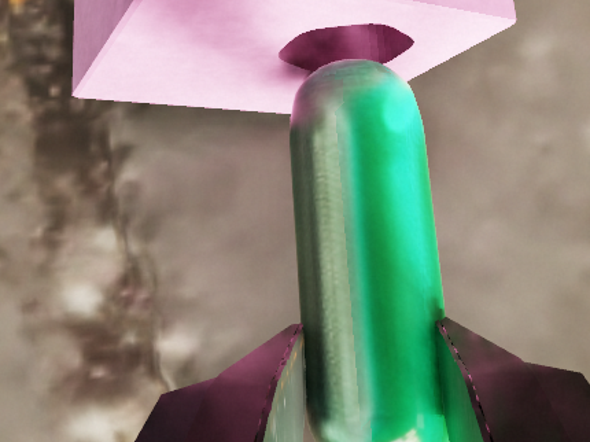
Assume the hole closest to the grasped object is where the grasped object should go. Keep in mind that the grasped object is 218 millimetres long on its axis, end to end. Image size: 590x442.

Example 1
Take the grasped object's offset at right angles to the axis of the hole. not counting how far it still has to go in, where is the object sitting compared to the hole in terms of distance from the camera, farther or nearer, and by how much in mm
farther, 2 mm
